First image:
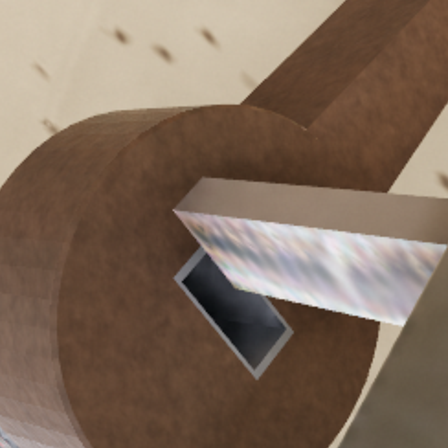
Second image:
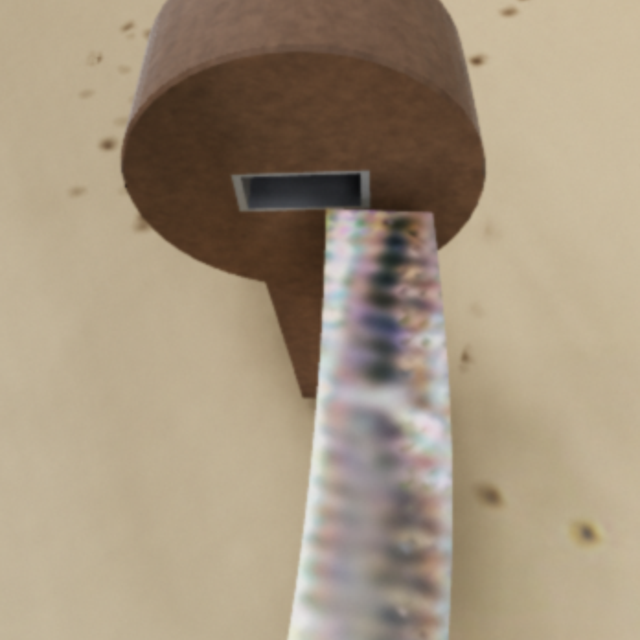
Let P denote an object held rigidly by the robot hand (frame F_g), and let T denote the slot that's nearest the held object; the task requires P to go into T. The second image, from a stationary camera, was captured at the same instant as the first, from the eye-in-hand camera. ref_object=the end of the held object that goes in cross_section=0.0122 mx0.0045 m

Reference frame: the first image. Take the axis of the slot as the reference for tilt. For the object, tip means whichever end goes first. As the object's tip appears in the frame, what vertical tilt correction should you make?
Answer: Tip tilted down
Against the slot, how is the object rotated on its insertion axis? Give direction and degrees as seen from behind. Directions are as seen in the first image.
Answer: Anticlockwise 2°
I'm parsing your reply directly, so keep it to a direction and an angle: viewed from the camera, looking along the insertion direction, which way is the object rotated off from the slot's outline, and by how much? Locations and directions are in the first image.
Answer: counterclockwise 2°
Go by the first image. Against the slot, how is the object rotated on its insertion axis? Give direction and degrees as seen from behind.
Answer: Anticlockwise 2°
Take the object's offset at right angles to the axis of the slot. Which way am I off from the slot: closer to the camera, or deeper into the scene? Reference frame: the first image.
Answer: Closer to the camera.
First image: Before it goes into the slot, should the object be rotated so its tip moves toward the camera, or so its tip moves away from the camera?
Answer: It should be rotated so its tip moves toward the camera.
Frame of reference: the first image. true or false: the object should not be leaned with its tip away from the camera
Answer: true
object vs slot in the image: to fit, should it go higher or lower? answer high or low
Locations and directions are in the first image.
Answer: low
